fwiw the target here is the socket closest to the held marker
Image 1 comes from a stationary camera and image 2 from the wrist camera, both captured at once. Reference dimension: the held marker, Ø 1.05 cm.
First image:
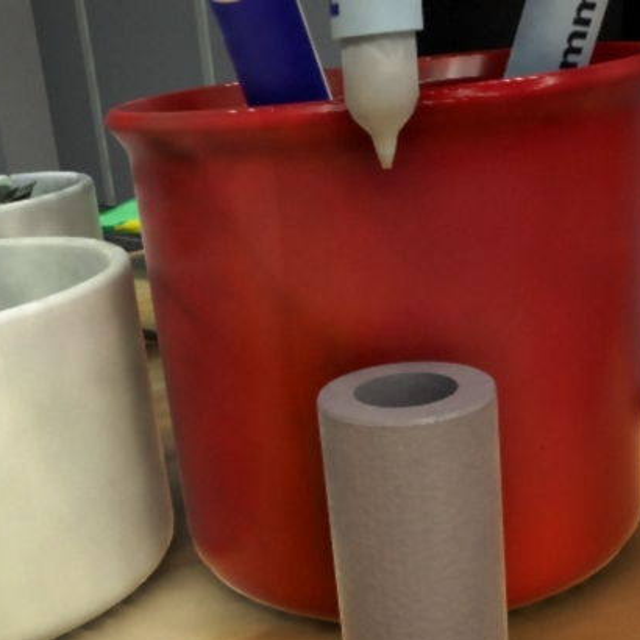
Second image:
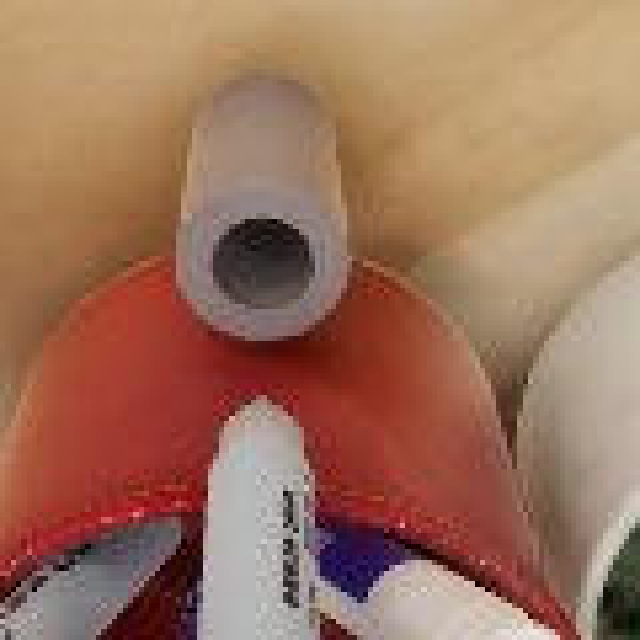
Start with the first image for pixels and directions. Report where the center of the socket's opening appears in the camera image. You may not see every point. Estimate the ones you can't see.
(405, 389)
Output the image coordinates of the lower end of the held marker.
(387, 168)
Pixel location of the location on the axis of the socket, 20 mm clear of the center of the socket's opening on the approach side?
(393, 229)
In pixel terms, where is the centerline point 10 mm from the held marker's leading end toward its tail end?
(380, 80)
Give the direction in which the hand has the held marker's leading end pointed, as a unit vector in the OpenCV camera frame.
[0.11, 0.94, 0.33]
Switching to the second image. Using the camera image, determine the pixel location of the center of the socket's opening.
(262, 264)
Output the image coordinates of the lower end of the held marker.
(262, 399)
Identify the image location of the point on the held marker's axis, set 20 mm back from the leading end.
(260, 509)
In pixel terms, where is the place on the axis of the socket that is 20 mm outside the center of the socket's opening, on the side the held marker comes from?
(262, 339)
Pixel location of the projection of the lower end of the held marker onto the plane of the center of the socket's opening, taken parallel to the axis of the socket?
(262, 293)
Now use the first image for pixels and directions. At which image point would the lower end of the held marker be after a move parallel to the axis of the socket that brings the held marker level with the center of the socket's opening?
(403, 378)
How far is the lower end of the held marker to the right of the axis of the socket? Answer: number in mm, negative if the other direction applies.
-0.1
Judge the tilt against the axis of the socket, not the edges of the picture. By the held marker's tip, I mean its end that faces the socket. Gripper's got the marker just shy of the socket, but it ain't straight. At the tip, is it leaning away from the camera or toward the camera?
Toward
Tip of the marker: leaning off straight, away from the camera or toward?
Toward
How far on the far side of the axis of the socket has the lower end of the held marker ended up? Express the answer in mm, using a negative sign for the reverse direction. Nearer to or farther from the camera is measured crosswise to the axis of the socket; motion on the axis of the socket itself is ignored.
+4.1
